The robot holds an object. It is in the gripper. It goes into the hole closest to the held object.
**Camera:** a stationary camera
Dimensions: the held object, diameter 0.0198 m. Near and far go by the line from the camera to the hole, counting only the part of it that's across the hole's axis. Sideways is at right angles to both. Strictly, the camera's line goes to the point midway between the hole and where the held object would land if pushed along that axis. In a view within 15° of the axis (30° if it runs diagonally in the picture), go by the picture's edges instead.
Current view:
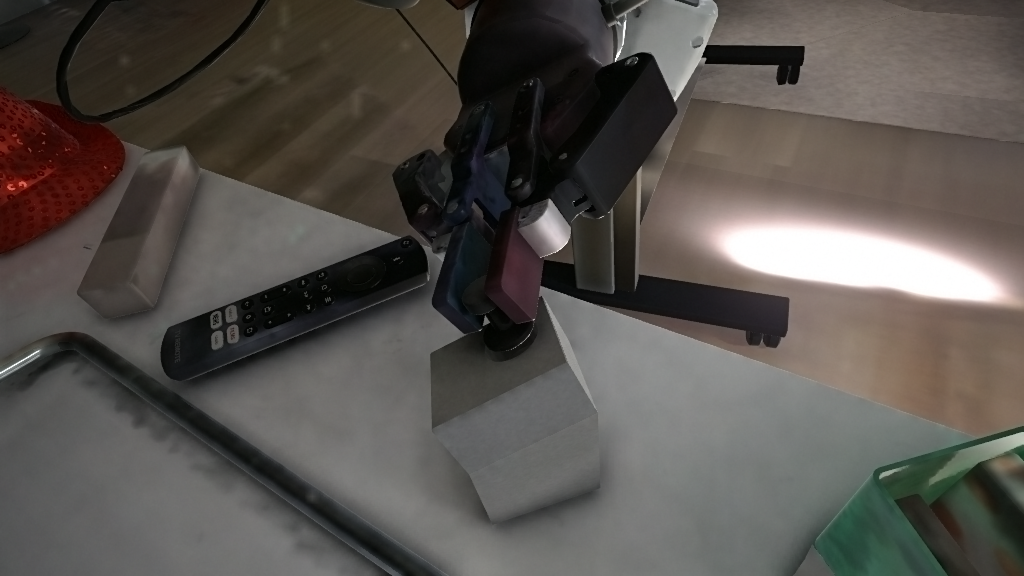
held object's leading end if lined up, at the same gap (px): x=508, y=336
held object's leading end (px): x=510, y=332
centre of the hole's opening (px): x=511, y=339
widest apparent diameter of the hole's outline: 60 px
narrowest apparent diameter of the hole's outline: 34 px
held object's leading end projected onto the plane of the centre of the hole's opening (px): x=512, y=335

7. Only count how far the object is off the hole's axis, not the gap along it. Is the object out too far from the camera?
Yes

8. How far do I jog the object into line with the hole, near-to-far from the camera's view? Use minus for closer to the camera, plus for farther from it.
-1.3 mm
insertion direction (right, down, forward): [0.45, 0.74, 0.50]
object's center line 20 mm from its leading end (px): x=483, y=292

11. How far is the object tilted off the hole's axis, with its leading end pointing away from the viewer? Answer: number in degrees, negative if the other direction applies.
+0.5
